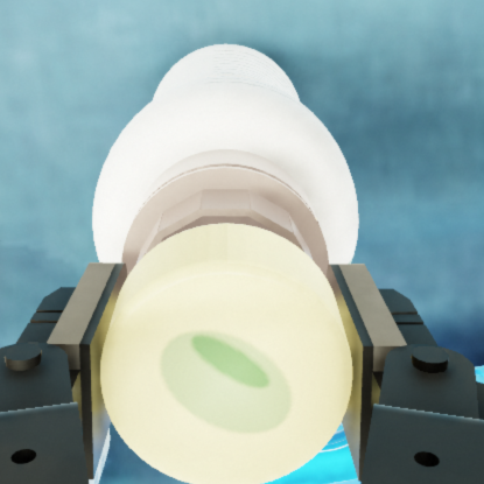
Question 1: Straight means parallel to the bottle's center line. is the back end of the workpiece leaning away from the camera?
yes
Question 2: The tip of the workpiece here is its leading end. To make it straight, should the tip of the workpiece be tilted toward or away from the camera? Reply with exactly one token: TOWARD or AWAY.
AWAY
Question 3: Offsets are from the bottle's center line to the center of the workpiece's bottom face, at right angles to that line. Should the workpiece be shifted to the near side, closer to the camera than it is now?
Yes
